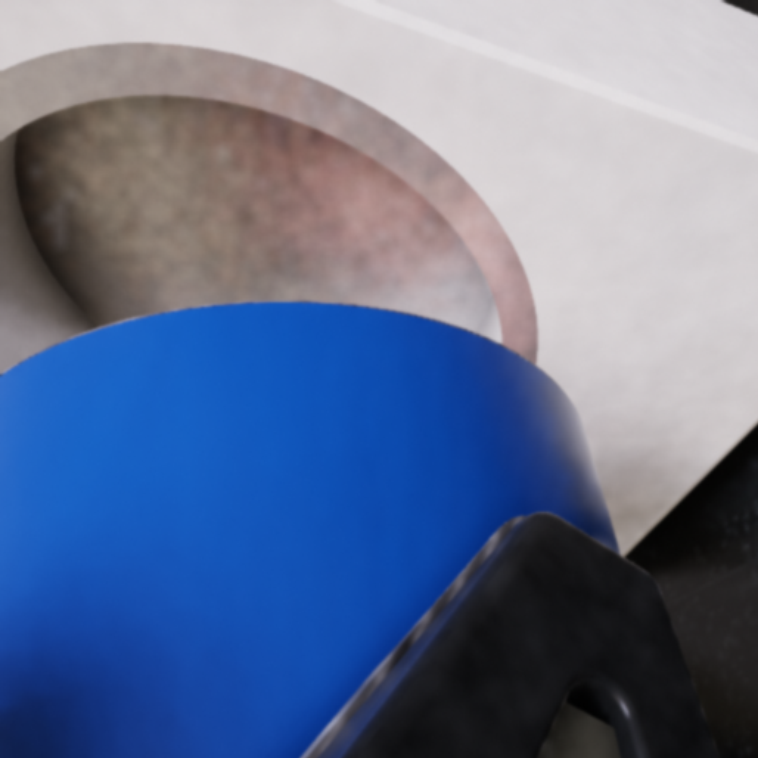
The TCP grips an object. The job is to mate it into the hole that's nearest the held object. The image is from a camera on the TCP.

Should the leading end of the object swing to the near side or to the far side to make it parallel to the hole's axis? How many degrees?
Far side, 4°

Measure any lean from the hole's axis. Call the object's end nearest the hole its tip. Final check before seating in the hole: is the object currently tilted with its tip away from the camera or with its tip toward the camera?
It is tilted with its tip 4° toward the camera.

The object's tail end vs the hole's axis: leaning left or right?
Right

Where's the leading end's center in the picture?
[297, 506]

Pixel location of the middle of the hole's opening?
[244, 354]

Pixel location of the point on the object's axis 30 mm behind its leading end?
[308, 723]

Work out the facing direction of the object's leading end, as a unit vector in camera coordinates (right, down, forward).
[-0.16, -0.86, 0.49]

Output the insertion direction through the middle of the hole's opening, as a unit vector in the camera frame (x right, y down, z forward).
[0.00, -0.80, 0.60]

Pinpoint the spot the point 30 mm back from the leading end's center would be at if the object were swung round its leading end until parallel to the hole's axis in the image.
[261, 718]

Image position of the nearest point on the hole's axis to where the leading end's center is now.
[206, 501]

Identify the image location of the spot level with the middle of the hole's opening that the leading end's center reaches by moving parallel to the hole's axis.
[321, 360]
